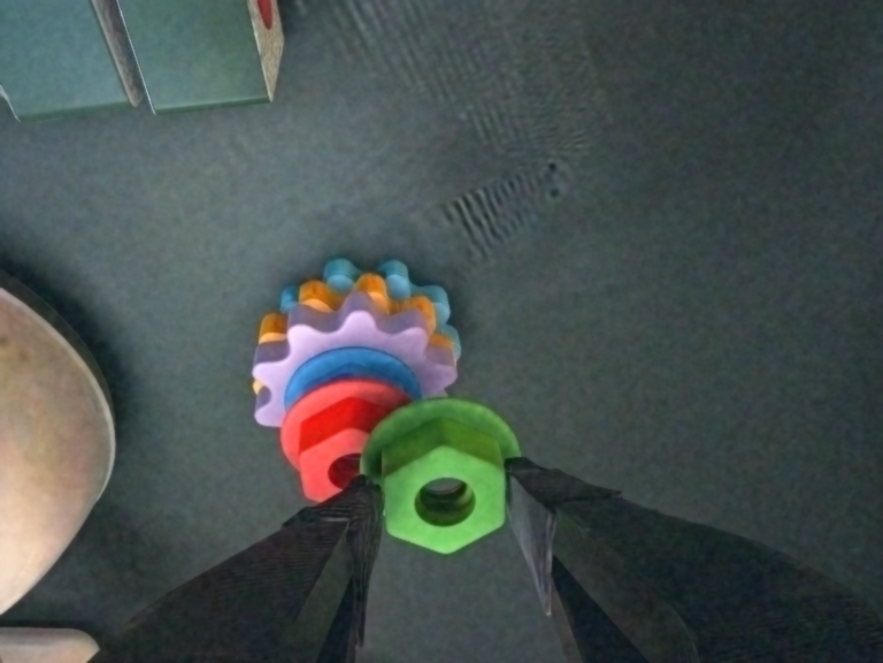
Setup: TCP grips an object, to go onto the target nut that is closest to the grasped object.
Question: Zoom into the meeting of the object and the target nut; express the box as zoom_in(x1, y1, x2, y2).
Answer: zoom_in(200, 140, 680, 620)
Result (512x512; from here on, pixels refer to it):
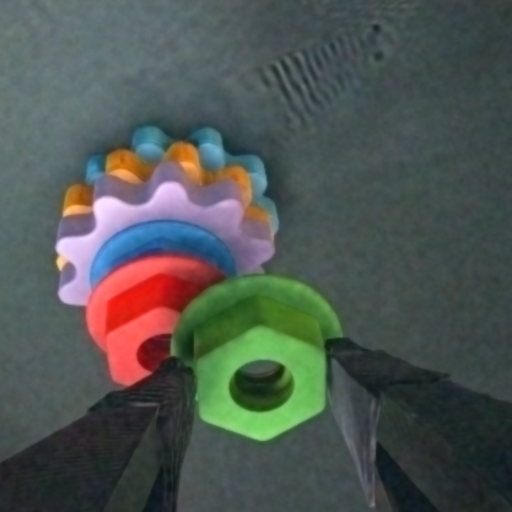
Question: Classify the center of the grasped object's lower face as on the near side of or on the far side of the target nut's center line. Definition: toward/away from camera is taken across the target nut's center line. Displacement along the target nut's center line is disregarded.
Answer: Near side
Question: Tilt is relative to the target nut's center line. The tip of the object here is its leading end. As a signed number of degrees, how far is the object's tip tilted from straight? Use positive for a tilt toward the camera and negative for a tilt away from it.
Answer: -11°
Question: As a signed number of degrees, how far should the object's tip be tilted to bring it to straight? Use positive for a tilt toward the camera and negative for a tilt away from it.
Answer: +11°
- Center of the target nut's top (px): (166,355)
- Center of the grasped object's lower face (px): (256,344)
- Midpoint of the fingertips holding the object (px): (259,363)
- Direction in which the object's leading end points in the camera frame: [-0.08, -0.44, 0.90]
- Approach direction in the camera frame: [-0.10, -0.60, 0.79]
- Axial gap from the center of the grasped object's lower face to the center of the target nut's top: 5 mm
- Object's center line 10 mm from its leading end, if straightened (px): (261,383)
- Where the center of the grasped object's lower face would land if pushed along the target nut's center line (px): (254,327)
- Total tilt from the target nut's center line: 11°
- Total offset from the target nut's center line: 20 mm
